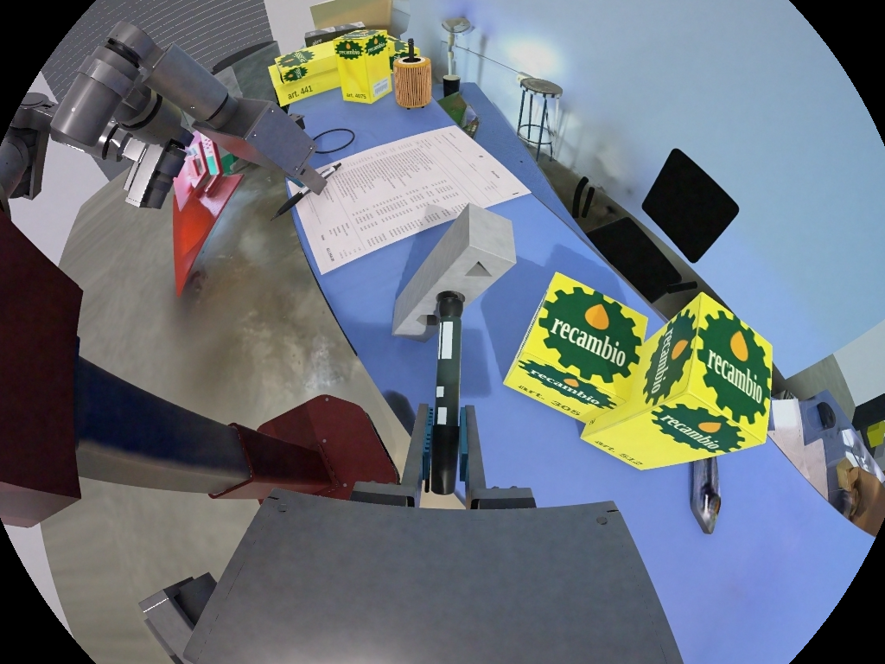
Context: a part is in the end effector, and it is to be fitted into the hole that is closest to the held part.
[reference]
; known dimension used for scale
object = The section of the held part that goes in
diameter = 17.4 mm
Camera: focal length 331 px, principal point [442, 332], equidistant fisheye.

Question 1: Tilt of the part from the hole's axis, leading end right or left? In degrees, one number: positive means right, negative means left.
0
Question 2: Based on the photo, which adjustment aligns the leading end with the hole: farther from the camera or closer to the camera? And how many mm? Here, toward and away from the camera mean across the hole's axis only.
0 mm
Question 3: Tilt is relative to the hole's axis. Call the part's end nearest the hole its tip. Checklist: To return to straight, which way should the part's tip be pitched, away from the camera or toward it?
The tip should be pitched 10° away from the camera.
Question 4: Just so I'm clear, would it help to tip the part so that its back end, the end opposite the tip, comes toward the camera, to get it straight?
Yes
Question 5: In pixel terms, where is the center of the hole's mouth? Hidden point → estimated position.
[450, 298]
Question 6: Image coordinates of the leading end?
[451, 300]
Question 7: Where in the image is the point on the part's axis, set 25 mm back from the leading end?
[449, 334]
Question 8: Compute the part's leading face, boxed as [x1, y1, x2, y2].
[439, 296, 462, 304]
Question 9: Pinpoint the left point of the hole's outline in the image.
[435, 298]
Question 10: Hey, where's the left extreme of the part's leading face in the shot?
[439, 300]
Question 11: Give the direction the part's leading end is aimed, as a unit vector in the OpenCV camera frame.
[0.04, -0.96, 0.28]
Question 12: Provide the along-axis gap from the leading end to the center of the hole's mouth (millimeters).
2
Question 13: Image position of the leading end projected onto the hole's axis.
[450, 300]
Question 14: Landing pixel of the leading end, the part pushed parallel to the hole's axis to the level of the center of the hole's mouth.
[451, 298]
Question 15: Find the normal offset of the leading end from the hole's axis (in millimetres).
1
